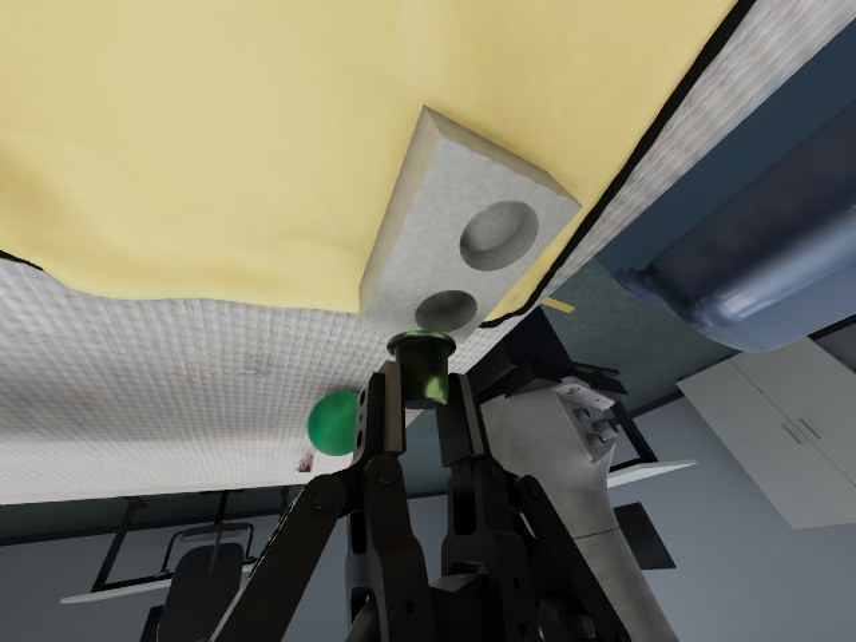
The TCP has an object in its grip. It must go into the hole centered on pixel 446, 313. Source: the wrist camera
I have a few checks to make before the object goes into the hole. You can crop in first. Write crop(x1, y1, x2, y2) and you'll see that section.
crop(300, 200, 500, 400)
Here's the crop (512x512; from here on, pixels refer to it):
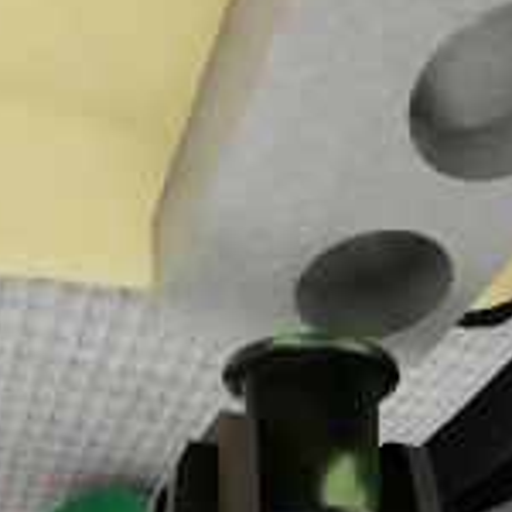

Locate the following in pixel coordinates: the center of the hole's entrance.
[374, 289]

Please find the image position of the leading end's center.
[311, 374]

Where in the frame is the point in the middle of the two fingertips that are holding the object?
[309, 483]

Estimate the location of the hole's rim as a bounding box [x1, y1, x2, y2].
[294, 230, 453, 339]

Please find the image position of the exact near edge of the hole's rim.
[365, 232]

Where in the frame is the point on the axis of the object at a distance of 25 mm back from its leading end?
[312, 503]

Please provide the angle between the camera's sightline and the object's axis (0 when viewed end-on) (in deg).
65 degrees

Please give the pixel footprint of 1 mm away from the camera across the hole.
2.9

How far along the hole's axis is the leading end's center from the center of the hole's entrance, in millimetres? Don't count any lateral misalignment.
24.3 mm

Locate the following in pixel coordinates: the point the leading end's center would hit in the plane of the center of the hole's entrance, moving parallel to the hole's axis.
[294, 281]

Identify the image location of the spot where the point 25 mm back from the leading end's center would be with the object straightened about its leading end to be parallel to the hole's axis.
[332, 493]

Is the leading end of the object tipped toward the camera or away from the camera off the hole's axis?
toward

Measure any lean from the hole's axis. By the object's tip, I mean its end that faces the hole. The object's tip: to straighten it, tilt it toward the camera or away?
Away, by 8°.

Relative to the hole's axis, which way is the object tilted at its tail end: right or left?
left

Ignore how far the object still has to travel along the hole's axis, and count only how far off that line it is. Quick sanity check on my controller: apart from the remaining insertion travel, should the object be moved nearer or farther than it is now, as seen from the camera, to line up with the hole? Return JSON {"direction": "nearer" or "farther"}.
{"direction": "farther"}

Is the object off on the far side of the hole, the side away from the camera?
No

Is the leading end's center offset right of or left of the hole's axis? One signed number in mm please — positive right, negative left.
-16.8
